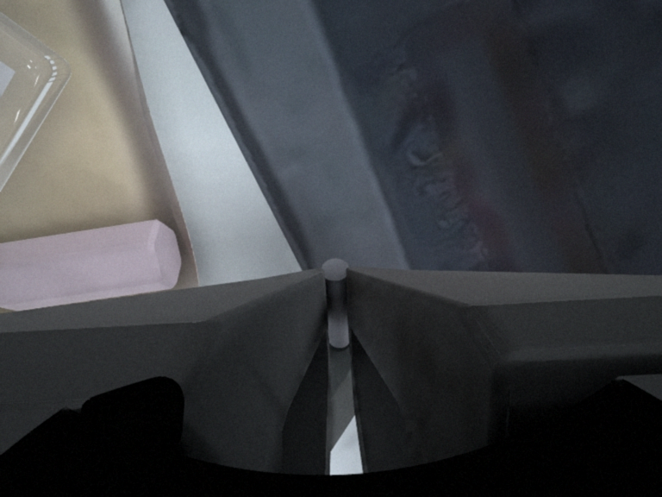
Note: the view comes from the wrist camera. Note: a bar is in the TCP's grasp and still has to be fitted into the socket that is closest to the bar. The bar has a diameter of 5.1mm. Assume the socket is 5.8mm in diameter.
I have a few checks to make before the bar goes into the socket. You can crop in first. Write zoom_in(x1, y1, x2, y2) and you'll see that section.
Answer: zoom_in(240, 250, 400, 410)
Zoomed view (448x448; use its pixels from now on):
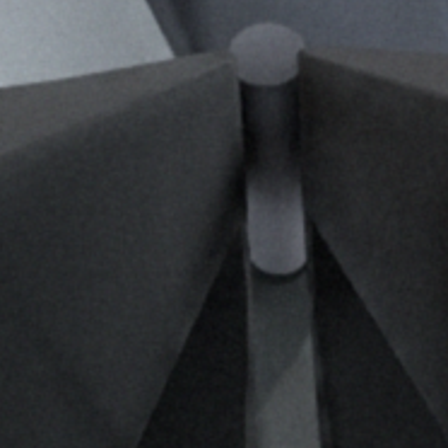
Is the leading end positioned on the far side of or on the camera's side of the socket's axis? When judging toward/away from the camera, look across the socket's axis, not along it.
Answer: Camera's side
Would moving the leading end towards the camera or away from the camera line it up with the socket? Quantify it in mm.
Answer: Away, 1.7 mm
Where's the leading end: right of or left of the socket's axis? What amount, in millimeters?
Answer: Right, 0.3 mm
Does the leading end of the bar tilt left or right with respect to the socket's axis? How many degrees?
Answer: Left, 0.7°
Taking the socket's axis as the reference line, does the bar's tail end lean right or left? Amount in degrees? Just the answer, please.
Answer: Right, 0.7°
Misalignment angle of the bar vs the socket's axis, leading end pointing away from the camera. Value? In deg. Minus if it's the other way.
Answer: -0.8
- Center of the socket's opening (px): [276, 253]
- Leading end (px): [279, 245]
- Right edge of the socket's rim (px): [311, 249]
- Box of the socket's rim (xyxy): [242, 222, 311, 285]
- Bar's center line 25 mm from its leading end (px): [267, 67]
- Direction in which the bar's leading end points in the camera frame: [0.05, 0.61, 0.79]
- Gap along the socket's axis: 4.8 mm
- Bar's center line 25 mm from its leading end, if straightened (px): [262, 72]
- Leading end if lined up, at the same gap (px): [273, 226]
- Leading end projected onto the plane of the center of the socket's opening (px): [282, 271]
